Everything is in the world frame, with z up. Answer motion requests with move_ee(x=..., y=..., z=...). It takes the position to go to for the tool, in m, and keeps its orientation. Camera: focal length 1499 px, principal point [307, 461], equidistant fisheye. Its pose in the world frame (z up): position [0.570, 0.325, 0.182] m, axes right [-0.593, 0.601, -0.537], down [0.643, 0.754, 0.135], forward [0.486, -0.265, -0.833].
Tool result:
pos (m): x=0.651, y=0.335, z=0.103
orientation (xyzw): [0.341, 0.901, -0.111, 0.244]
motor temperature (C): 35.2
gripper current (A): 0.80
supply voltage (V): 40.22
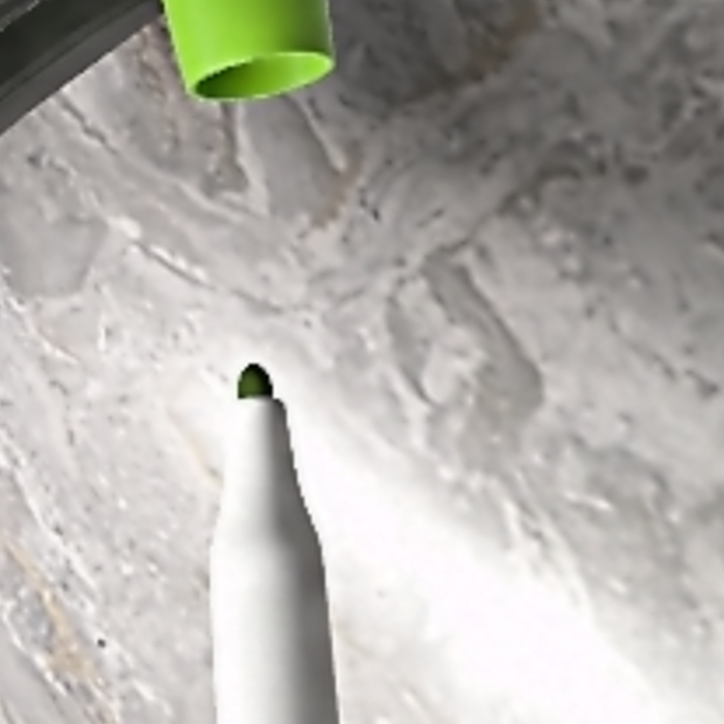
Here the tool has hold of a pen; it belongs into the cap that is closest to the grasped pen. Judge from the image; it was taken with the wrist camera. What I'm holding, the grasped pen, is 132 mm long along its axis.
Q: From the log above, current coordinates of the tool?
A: x=0.651, y=0.335, z=0.103

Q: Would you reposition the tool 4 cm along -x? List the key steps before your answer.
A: Now at x=0.651, y=0.335, z=0.103
Move by x=-0.040, y=0.000, z=0.000
x: 0.651 - 0.040 = 0.611
y: 0.335 + 0.000 = 0.335
z: 0.103 + 0.000 = 0.103
Answer: move_ee(x=0.611, y=0.335, z=0.103)

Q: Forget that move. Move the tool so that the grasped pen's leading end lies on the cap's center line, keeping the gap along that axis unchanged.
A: move_ee(x=0.648, y=0.337, z=0.100)
